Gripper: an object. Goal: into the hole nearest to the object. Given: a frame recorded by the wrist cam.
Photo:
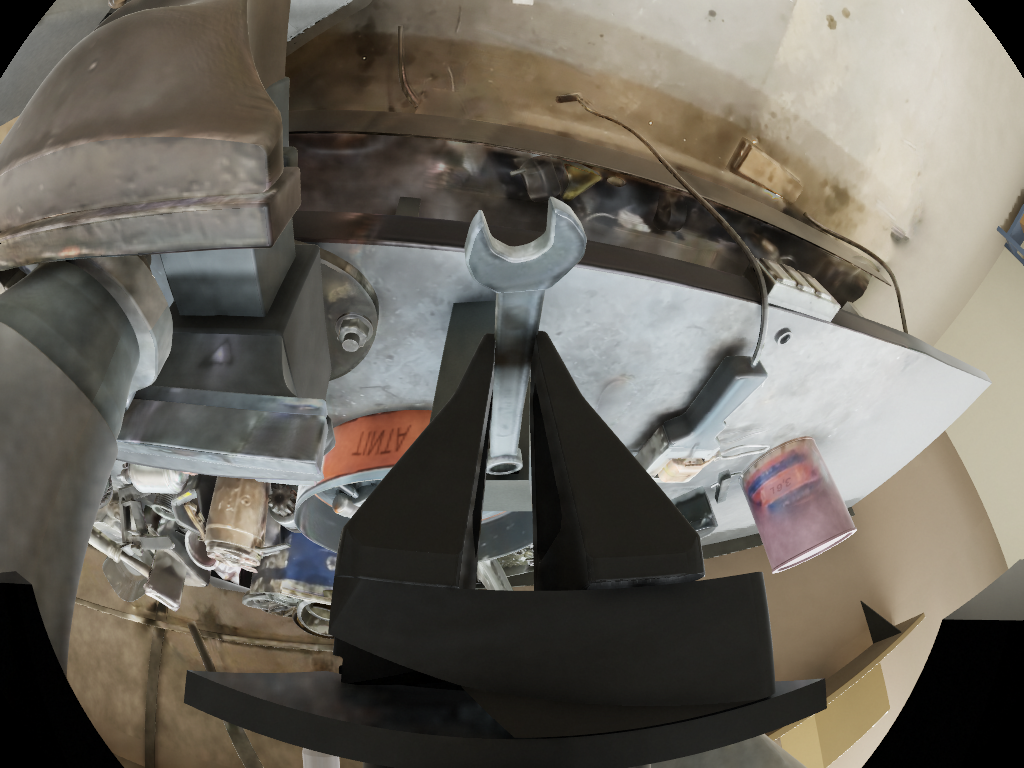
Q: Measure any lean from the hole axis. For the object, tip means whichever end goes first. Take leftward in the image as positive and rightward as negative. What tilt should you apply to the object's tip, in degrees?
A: -6°

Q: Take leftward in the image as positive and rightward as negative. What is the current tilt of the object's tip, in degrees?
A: 6°

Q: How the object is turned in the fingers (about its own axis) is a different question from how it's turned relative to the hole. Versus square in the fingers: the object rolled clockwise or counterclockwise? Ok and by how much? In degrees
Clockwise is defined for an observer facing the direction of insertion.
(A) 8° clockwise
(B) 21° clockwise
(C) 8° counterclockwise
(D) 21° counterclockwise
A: C

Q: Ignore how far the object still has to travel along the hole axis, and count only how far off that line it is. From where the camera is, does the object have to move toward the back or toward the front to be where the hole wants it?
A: back

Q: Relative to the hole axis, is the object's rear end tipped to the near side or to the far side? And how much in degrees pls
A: near side, 11°

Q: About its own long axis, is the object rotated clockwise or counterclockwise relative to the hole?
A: counterclockwise

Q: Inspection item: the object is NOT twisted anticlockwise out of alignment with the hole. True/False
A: False
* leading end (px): (501, 466)
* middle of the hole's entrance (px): (499, 465)
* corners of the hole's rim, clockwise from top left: (480, 456), (519, 456), (519, 474), (479, 474)
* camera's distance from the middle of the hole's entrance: 22.0 cm
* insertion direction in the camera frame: [0.08, 0.64, 0.76]
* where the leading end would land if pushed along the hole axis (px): (502, 470)
